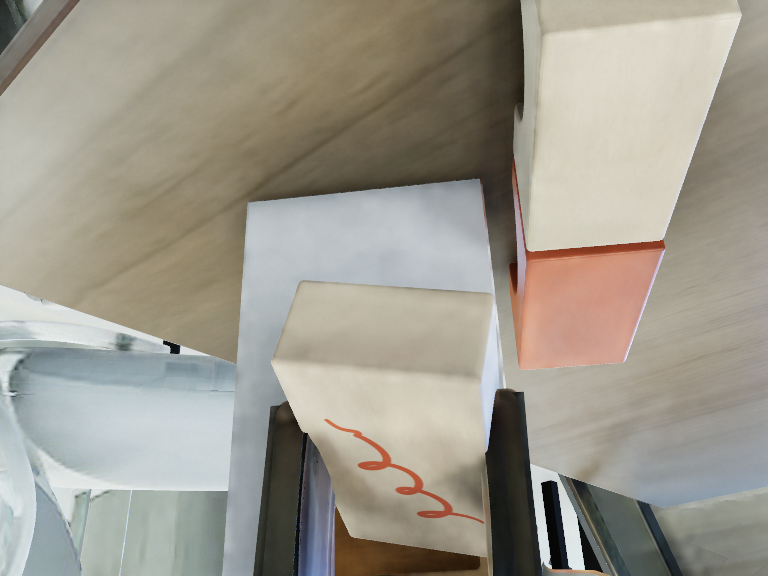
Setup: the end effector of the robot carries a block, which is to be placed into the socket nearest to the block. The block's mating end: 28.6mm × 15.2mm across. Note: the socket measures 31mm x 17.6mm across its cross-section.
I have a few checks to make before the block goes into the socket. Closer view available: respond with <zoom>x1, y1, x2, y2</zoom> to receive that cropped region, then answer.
<zoom>230, 226, 580, 576</zoom>
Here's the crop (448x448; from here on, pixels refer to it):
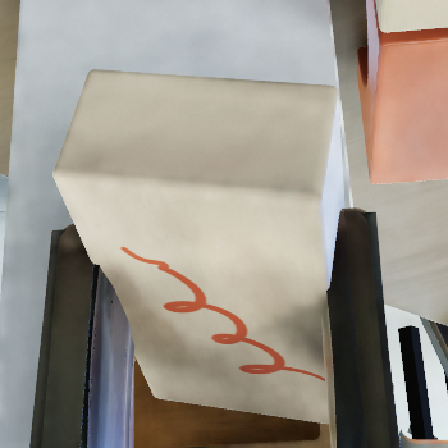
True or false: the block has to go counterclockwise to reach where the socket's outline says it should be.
True.
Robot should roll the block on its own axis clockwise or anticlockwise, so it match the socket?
anticlockwise
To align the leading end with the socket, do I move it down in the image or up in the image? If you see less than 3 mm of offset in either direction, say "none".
none
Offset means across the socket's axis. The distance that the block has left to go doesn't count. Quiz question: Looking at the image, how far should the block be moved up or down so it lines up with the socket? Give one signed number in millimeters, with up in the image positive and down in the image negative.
-2 mm
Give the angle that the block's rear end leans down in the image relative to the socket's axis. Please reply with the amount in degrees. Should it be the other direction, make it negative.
-10
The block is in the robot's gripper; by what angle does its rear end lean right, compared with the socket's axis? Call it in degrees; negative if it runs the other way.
-1
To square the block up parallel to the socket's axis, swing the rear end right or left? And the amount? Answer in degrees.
Right, 1°
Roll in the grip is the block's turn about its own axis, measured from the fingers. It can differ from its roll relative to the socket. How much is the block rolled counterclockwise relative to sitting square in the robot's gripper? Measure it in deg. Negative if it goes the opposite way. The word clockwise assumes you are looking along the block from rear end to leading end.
-11
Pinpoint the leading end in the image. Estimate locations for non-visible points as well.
[253, 364]
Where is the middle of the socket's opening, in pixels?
[214, 385]
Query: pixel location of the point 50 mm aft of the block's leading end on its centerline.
[208, 181]
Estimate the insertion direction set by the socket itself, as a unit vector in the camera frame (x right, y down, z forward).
[0.13, 0.49, 0.86]
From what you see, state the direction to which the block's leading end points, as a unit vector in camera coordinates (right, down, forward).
[0.15, 0.63, 0.76]
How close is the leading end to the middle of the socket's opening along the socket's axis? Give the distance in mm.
Hard to tell when looking along the axis: probably 0 to 10 mm. A look from the side would settle it.
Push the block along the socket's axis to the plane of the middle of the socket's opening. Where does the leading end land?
[255, 369]
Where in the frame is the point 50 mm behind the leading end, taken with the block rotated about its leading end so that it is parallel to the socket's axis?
[216, 253]
